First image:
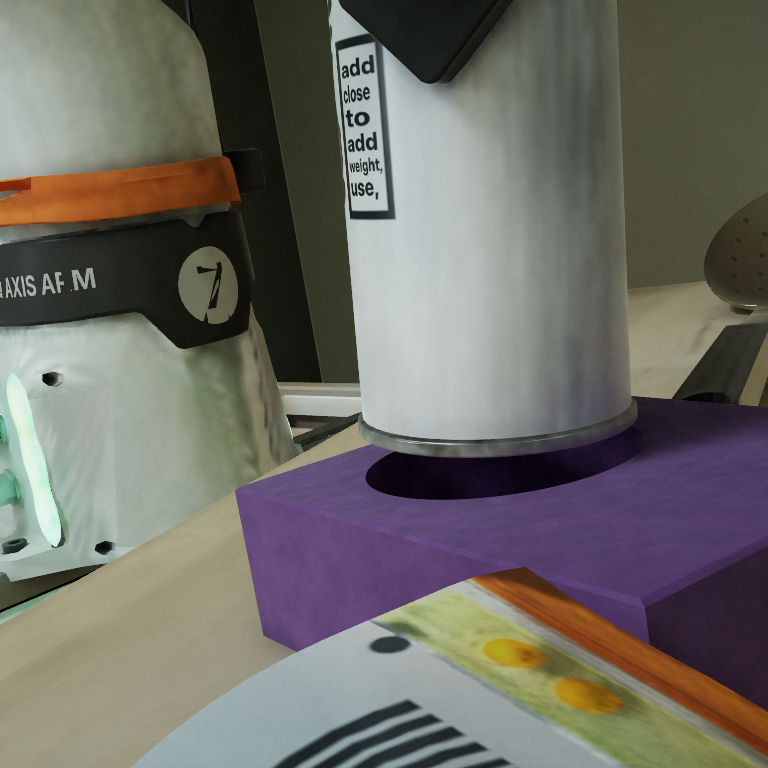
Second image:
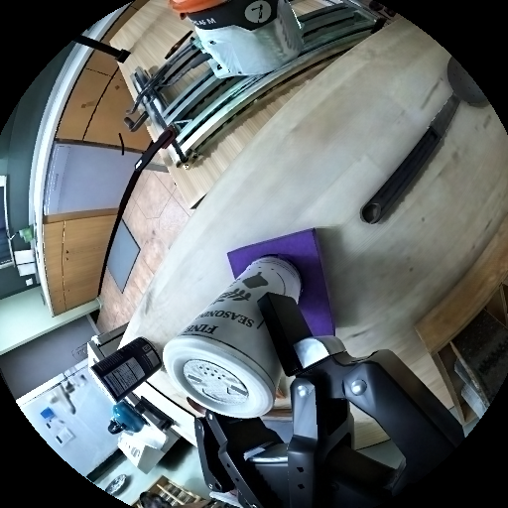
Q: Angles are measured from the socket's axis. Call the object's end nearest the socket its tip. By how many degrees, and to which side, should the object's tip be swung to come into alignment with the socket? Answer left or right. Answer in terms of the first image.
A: 5 degrees, right
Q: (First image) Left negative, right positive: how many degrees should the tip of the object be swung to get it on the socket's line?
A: 5°
